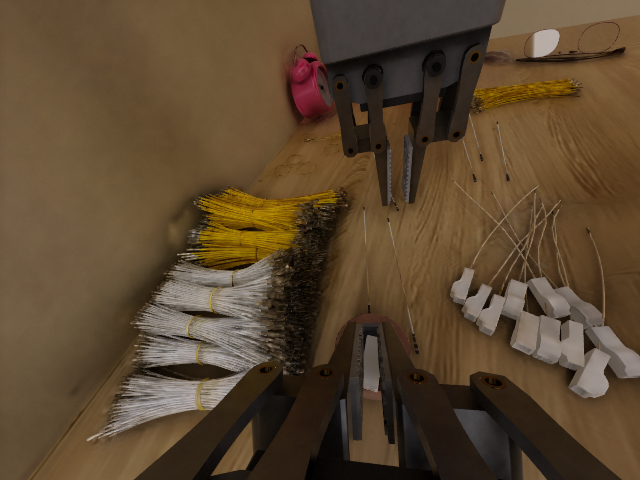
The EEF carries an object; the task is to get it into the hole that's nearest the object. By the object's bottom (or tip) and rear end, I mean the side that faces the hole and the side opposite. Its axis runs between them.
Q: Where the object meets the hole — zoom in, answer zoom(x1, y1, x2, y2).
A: zoom(300, 320, 440, 460)
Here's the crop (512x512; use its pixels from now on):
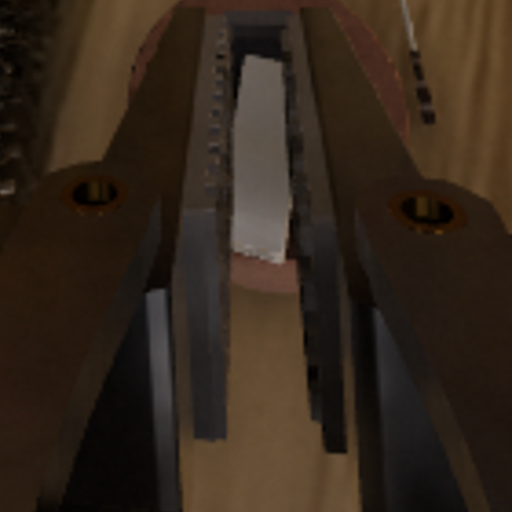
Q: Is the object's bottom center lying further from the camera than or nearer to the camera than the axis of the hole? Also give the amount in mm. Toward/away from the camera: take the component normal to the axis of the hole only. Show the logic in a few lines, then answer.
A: Bottom at [263, 160], hole at [262, 104]
Gap along the axis ≈ 6.6 mm
Pushed straight in, it lands at [265, 171]
Its miss has a component of 67.9 px nearer to the camera
Scale that way ≈ 6.51 px/mm
Offset = 67.9 / 6.51 = 10.4 mm
Answer: nearer, 10.4 mm
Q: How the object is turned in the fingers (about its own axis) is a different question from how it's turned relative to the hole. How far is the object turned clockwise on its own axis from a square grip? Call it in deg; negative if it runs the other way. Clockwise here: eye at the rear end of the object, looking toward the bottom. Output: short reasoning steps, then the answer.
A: Across its bottom, its midline runs from [232, 151] to [296, 168]
Square in the fingers, that would run from [231, 158] to [296, 161]
So it's rolled about 12° clockwise
Answer: 12
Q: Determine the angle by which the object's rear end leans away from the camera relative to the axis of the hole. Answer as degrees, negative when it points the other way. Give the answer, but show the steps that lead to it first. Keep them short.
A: If it were straight, the object would be seen about 15° from end-on
It's seen about 15° from end-on
Its rear end leans 15 - 15 = 0°
Answer: 0
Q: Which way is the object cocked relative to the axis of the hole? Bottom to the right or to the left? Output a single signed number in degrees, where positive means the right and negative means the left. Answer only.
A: -2
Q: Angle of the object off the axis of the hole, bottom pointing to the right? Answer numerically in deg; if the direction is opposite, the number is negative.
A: -2
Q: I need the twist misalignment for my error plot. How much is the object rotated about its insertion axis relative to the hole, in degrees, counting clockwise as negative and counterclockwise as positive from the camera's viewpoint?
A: -12°
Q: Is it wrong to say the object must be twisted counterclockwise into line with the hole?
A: No
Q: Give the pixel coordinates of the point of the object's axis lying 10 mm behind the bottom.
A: [262, 140]
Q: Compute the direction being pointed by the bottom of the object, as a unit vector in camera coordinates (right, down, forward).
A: [0.18, 0.66, 0.73]
